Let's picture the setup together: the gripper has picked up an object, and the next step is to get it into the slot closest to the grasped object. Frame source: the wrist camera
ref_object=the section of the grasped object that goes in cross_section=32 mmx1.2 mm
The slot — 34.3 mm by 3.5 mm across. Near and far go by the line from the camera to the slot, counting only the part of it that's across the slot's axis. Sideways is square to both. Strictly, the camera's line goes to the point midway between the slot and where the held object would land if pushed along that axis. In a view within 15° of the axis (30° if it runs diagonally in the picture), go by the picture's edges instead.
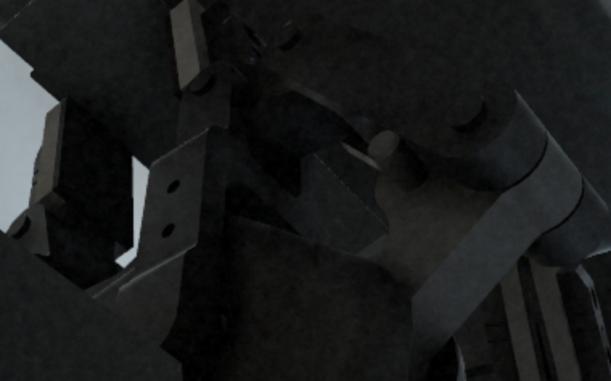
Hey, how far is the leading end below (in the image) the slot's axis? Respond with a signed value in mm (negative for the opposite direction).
12.1

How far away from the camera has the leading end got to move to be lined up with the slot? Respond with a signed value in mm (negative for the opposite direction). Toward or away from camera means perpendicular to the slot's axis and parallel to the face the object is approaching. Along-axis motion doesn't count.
6.3

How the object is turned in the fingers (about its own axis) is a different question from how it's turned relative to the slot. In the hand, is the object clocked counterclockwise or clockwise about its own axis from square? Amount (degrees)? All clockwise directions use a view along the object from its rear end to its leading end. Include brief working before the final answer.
Across its leading end, its midline runs from (294,296) to (389,230)
Square in the fingers, that would run from (293,295) to (389,231)
So it's rolled about 2° counterclockwise
Answer: 2° counterclockwise

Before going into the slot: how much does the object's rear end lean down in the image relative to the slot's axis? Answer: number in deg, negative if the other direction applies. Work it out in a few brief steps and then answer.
Leading end at (340,263)
50 mm back along its center line: (220,150)
If it were straight, that would be at (221,148)
The difference has a component of 2.5 px down in the image
At about 4.11 px/mm, that's 2.5 / 4.11 = 0.6 mm
Its rear end leans asin(0.6 / 50) = 1° that way, so its leading end points up in the image
Answer: 1

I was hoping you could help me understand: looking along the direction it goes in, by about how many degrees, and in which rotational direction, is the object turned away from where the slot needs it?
20° counterclockwise

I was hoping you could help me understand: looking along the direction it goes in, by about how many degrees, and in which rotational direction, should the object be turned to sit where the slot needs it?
20° clockwise

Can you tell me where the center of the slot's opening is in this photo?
(502,365)

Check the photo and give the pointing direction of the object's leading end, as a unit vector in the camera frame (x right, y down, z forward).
[0.65, 0.62, 0.44]

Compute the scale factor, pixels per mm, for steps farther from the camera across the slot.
2.6

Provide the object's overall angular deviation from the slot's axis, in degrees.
1
